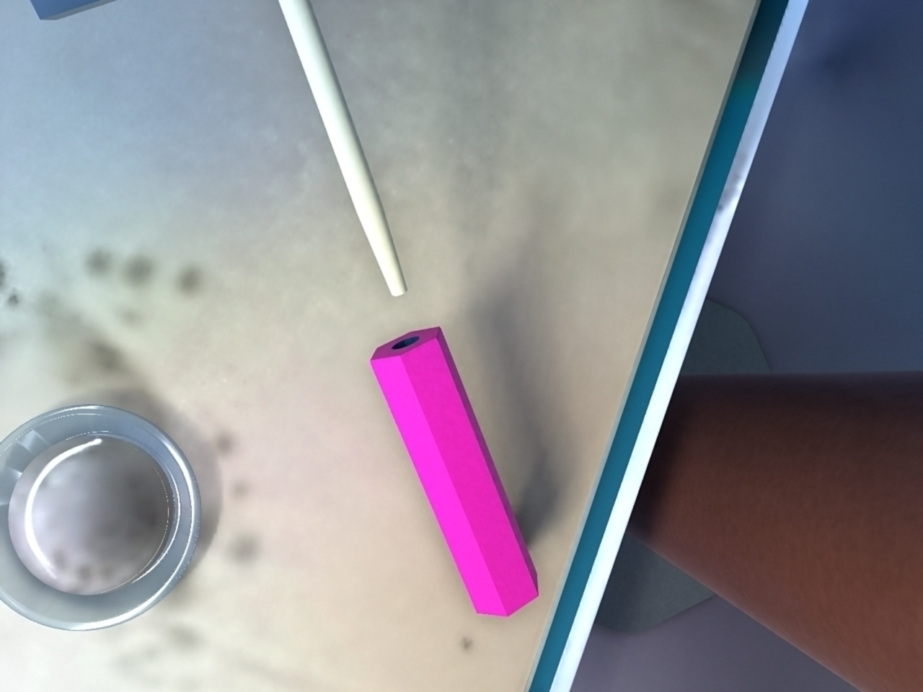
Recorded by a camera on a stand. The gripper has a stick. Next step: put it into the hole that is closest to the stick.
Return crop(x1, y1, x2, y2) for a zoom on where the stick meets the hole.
crop(260, 160, 500, 400)
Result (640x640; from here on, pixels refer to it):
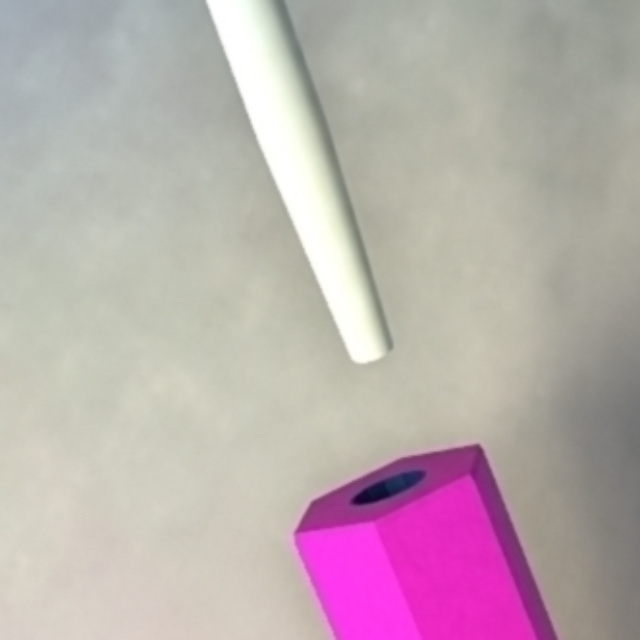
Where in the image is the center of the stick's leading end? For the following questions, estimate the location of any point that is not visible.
[374, 355]
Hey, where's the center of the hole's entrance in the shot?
[387, 488]
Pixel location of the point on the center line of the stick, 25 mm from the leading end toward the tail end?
[258, 35]
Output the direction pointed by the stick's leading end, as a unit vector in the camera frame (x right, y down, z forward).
[0.27, 0.82, 0.50]
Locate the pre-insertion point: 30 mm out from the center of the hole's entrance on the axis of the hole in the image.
[228, 98]
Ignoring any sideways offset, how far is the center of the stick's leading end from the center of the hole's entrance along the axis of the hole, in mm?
9 mm
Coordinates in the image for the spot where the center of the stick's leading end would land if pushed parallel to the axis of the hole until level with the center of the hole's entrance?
[419, 467]
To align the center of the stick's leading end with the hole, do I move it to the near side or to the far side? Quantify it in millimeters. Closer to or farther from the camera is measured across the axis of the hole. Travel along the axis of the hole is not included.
Near side, 2 mm
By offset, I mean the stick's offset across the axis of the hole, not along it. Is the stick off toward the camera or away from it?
away
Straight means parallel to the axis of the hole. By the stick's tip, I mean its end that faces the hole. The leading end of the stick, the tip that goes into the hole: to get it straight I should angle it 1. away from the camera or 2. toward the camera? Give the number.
2
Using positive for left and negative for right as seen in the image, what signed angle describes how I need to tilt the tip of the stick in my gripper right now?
-1.8°
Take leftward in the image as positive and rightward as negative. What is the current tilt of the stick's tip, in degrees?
1.8°
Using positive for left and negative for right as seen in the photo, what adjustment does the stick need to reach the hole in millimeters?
+3 mm
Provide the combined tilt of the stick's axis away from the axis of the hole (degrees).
15.1°
